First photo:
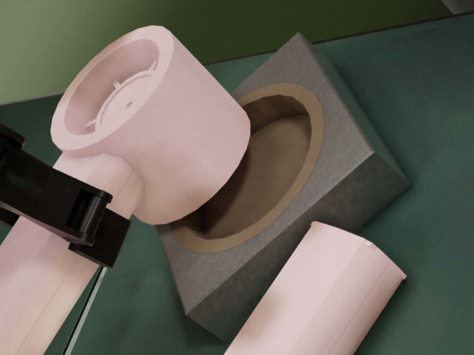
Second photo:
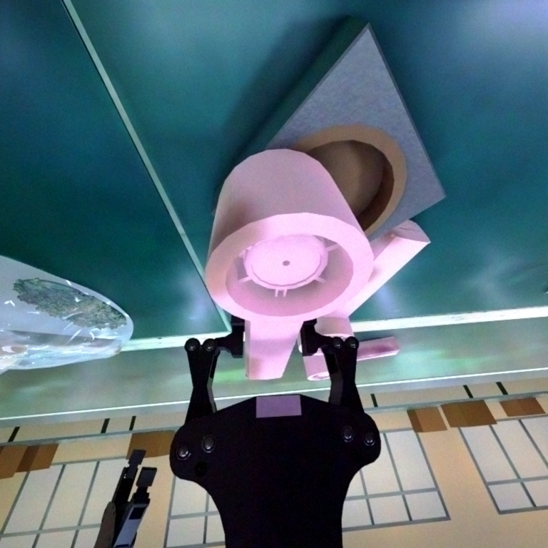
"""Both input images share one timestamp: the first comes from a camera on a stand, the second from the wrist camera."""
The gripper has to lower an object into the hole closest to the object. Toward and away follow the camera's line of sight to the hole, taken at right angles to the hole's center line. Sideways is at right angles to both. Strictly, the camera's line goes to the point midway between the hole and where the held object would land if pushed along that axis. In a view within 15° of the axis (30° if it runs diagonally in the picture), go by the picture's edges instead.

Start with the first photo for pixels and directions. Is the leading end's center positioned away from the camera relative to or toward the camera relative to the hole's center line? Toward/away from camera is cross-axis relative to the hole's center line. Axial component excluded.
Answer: away

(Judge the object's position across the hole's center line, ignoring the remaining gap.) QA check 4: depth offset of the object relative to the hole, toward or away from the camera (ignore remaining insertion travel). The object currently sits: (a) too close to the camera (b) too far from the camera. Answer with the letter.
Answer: b

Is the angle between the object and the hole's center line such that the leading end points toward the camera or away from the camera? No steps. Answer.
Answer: toward

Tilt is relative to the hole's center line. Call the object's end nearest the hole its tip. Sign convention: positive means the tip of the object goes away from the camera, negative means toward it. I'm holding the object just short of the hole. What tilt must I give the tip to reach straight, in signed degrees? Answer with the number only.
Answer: 2

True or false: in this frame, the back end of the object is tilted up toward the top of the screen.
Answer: True

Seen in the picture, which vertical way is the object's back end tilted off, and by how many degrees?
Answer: Up, 4°

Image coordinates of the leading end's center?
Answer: (189, 163)

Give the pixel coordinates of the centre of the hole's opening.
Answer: (243, 165)

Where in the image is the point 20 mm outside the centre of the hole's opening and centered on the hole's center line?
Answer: (209, 137)

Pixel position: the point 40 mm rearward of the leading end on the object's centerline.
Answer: (124, 99)

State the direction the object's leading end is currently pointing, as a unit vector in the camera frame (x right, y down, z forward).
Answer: [0.60, 0.60, 0.53]

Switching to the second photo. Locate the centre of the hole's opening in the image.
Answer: (329, 206)

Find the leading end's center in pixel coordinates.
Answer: (278, 212)

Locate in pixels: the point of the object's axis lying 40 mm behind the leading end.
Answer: (287, 268)

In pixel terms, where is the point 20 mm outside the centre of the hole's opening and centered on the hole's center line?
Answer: (338, 232)

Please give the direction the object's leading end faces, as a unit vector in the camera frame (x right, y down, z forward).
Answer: [-0.08, -0.75, 0.66]

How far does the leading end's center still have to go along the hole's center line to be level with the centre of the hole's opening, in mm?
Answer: 3.4 mm

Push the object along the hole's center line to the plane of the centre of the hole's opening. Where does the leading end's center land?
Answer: (277, 208)

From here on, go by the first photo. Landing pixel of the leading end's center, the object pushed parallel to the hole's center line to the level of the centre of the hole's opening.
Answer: (195, 167)

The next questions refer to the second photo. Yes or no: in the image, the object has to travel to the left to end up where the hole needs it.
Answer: No

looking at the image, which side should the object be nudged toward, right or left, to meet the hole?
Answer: right
